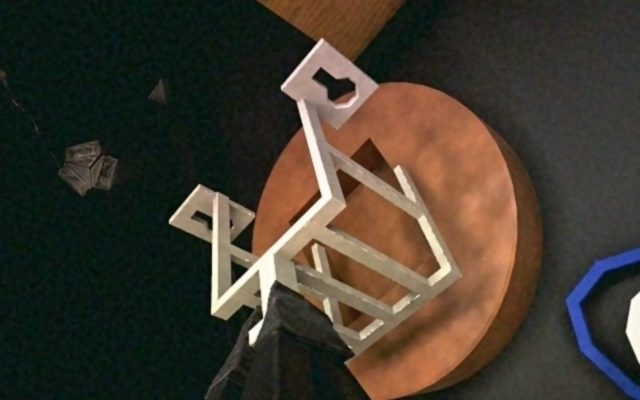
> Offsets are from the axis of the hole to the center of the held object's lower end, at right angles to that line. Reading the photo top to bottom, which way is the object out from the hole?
Toward the bottom
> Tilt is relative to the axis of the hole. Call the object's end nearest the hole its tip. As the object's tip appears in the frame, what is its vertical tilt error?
Tip tilted down
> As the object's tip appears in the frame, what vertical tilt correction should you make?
Tip tilted up
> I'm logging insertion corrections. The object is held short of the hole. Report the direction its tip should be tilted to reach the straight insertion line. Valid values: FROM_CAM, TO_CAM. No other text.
FROM_CAM
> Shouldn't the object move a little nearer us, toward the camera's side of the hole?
No
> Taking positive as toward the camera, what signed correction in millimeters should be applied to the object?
-27 mm
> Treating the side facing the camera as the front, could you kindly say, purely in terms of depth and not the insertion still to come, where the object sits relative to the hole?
In front of it
